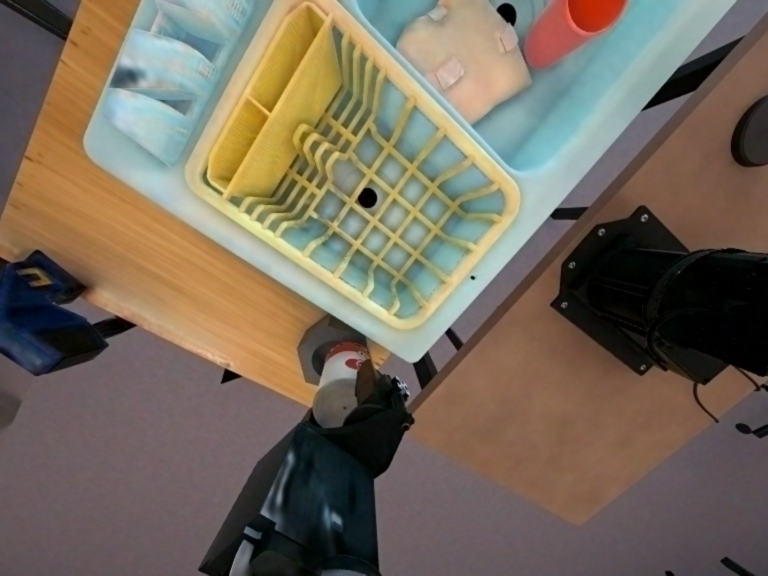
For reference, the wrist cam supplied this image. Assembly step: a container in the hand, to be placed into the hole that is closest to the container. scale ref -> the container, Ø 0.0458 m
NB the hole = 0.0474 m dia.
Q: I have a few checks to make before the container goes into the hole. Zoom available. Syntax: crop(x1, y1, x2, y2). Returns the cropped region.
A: crop(290, 270, 450, 430)
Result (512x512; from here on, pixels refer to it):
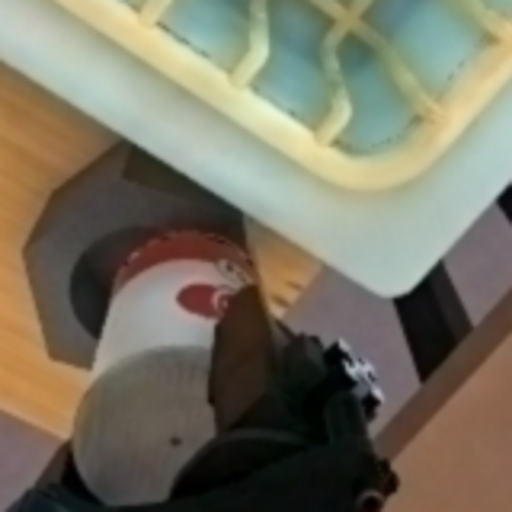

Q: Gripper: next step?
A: Tilt the container's rear end 4° to the far side, pivoting on its leading end. Shift the container 14 mm left and 9 mm to the far side. Then slide it straight in.
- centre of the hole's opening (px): (144, 291)
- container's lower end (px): (188, 301)
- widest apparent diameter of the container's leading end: 154 px
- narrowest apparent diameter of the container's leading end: 137 px
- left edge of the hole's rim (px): (69, 283)
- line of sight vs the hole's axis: 35°
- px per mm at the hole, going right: 3.2
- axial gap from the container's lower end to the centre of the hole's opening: 16 mm
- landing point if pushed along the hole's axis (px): (191, 271)
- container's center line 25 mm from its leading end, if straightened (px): (183, 357)
